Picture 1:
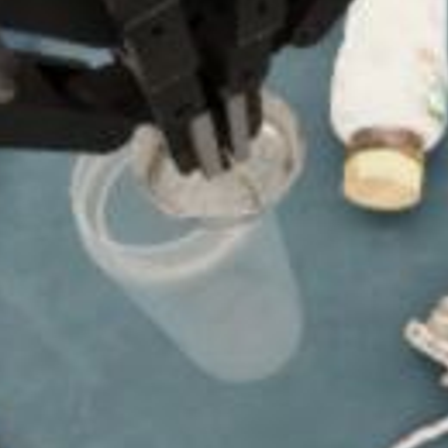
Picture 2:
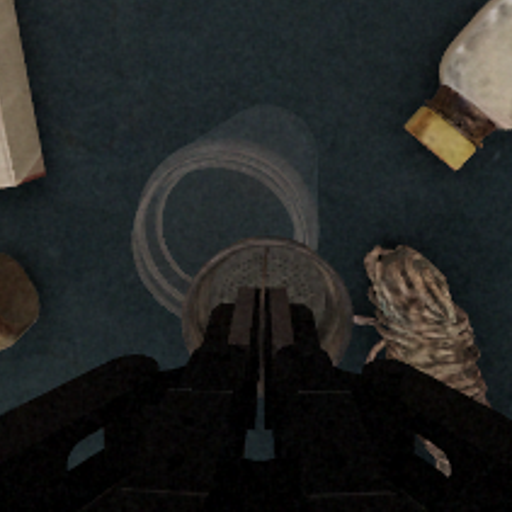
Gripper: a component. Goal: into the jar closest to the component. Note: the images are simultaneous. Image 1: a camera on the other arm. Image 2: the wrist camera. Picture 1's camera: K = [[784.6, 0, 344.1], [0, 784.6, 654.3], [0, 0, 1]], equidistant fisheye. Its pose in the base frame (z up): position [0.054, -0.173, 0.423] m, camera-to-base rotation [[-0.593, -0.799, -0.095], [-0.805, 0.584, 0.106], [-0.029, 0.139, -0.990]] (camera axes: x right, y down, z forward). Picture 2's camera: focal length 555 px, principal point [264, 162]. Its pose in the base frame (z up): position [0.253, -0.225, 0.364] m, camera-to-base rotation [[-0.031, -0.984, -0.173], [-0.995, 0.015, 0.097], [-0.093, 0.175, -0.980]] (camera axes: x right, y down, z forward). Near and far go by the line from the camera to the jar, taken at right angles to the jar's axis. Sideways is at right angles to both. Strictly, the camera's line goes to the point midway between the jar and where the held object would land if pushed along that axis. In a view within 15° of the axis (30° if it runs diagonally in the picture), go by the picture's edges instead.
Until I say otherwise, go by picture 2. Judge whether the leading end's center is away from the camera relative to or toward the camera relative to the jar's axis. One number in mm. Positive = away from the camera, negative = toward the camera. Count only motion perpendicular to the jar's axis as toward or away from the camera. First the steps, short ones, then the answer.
Picture 2: leading end at [267, 299], jar at [216, 247]
Picture 1: leading end at [221, 170], jar at [153, 173]
Let g be the gap along the axis, d the offset away from picture 2's camera, and s the offset to the right in picture 2
s ≈ 21.5 mm
In picture 2 it looks 7.0 mm out along the axis: 0.36 g + 0.92 d - 0.15 s = 7.0
In picture 1 it looks -10.1 mm out along the axis: 0.52 g - 0.83 d - 0.2 s = -10.1
Solving: g = 4.1 mm, d = 9.5 mm
Final answer: 9.5
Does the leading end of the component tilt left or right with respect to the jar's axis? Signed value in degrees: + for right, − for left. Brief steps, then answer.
Leading end at [267, 299]
10 mm back along its center line: [267, 314]
If it were straight, that would be at [264, 313]
The difference has a component of 3.1 px right
At about 3.26 px/mm, that's 3.1 / 3.26 = 1.0 mm
Its back end leans asin(1.0 / 10) = 6° that way, so its leading end points left
Final answer: -6
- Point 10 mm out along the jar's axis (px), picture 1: [145, 160]
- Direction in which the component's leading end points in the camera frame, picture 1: [-0.06, -0.11, 0.99]
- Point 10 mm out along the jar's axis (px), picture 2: [210, 257]
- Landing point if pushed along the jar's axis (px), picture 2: [268, 294]
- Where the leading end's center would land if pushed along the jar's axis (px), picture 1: [223, 176]
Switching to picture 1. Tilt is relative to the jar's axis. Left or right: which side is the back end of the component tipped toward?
Right
